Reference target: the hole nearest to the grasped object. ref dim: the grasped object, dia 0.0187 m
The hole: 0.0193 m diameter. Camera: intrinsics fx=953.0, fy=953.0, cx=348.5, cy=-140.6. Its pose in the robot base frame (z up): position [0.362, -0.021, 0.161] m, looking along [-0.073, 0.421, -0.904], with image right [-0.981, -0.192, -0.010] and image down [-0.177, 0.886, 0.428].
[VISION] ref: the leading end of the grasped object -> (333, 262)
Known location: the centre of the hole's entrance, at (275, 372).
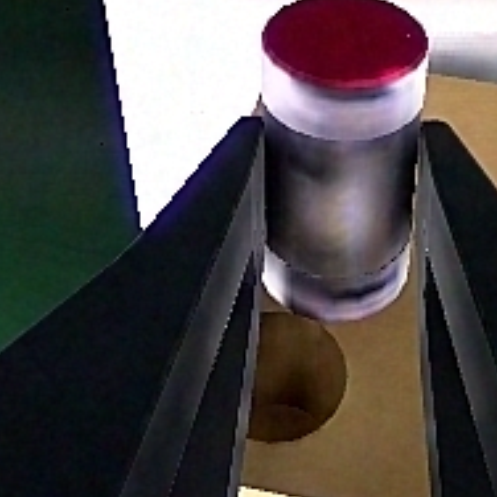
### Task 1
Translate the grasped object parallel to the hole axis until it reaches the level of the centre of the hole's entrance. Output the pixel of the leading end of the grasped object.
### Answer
(324, 375)
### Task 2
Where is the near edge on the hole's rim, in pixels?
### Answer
(269, 443)
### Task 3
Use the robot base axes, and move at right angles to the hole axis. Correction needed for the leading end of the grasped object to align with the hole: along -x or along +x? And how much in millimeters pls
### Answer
7 mm +x
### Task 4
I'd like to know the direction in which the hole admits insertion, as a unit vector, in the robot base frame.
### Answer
[-0.13, 0.99, 0.00]
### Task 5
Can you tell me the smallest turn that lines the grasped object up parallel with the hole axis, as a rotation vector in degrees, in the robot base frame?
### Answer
[-3, 0, -1]
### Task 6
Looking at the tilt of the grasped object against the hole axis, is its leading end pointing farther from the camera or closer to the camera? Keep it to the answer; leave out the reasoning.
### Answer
Closer
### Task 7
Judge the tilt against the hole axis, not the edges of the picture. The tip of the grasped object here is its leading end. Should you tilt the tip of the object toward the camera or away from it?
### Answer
away
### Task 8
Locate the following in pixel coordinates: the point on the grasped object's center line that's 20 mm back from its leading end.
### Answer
(340, 133)
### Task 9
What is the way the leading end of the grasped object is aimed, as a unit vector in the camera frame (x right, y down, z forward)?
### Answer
[-0.05, 0.92, 0.39]
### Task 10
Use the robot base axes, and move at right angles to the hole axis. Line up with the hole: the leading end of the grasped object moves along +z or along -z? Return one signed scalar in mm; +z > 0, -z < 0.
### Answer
0
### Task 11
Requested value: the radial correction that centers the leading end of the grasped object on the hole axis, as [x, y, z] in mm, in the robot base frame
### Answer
[6.6, 0.9, -0.1]
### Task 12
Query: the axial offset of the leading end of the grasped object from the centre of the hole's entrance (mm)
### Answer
21
